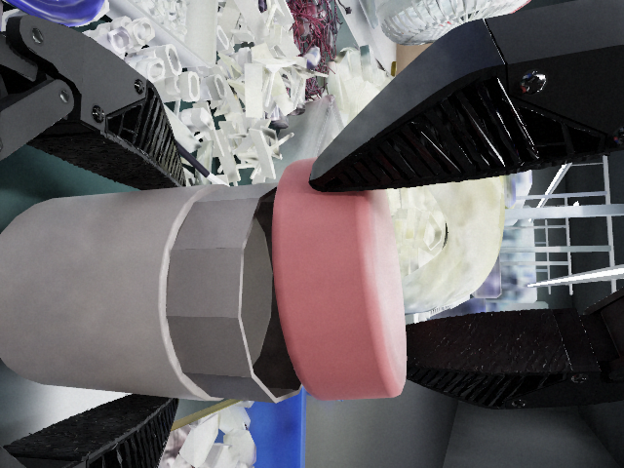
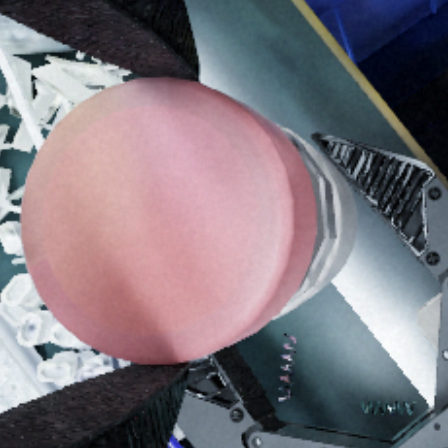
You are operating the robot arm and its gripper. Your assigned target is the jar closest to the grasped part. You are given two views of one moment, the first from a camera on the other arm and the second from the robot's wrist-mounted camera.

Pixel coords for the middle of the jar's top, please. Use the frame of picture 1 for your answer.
(291, 289)
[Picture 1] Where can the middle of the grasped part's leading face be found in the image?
(312, 277)
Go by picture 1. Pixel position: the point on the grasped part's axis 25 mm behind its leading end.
(385, 269)
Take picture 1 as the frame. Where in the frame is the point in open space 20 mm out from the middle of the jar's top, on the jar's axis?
(348, 290)
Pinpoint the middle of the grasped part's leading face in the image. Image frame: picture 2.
(193, 220)
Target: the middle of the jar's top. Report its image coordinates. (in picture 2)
(216, 220)
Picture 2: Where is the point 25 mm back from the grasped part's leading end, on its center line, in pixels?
(151, 219)
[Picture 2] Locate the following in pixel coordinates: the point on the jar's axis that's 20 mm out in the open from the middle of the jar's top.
(196, 219)
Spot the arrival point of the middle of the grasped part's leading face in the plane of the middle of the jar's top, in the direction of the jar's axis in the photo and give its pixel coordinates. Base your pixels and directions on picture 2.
(200, 220)
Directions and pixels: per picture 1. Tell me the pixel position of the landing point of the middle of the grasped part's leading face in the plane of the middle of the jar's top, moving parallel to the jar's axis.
(295, 277)
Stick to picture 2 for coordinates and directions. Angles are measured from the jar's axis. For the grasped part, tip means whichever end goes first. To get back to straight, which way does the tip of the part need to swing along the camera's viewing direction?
Away from the camera
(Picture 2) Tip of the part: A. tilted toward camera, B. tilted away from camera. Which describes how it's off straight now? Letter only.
A
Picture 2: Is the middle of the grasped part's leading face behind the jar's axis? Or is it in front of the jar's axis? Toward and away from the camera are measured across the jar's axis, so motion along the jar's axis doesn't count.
behind
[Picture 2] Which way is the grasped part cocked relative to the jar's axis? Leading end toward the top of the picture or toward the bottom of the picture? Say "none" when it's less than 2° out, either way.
none
